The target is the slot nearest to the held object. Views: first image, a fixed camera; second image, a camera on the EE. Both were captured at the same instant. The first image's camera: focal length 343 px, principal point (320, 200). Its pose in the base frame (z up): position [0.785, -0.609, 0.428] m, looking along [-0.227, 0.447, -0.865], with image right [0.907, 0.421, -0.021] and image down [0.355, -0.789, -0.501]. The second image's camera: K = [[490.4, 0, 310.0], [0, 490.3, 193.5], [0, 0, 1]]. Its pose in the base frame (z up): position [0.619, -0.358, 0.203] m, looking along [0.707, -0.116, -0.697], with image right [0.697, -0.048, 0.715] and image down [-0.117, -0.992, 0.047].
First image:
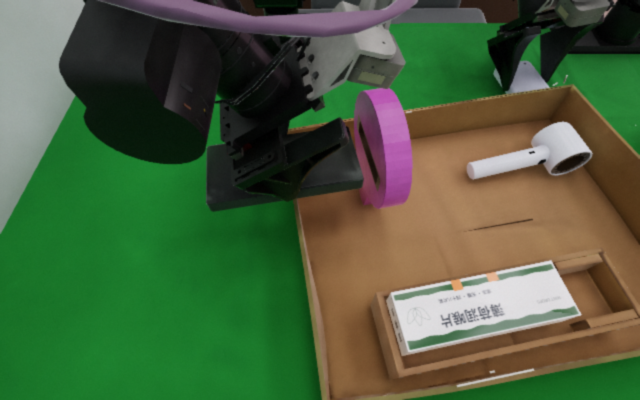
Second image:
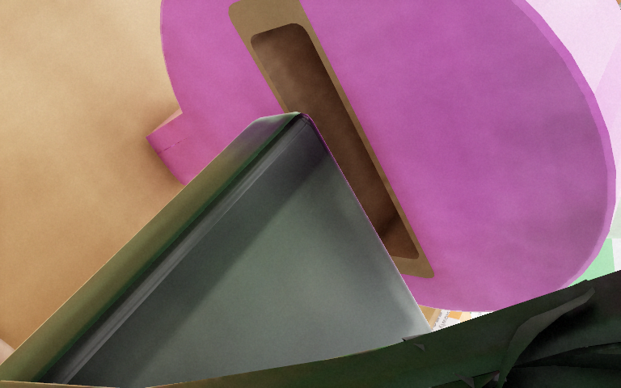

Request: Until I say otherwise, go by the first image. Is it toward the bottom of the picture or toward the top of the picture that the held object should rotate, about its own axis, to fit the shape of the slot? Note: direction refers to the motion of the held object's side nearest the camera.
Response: down
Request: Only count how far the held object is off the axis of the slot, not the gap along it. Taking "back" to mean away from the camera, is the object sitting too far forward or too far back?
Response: too far forward
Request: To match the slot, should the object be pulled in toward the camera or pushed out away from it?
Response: Pushed out
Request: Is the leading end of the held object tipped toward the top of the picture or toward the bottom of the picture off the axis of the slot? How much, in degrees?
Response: 0.6 degrees down
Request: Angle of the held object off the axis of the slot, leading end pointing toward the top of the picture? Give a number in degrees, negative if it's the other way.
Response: -0.6
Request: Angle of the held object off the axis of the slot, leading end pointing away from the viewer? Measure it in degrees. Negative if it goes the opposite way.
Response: -0.3
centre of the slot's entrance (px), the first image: (367, 151)
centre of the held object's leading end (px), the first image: (355, 155)
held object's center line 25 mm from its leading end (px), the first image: (333, 159)
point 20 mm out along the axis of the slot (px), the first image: (350, 154)
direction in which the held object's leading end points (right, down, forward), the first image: [0.99, -0.16, 0.07]
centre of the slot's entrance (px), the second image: (342, 159)
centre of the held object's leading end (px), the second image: (356, 233)
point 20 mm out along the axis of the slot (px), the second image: (303, 207)
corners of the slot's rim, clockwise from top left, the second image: (246, 37), (301, 20), (422, 260), (370, 252)
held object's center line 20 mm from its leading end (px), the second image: (315, 291)
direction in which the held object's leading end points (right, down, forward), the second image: [0.55, -0.66, 0.52]
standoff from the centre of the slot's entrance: 17.4 mm
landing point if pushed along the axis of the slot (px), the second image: (387, 189)
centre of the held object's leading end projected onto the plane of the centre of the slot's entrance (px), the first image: (371, 153)
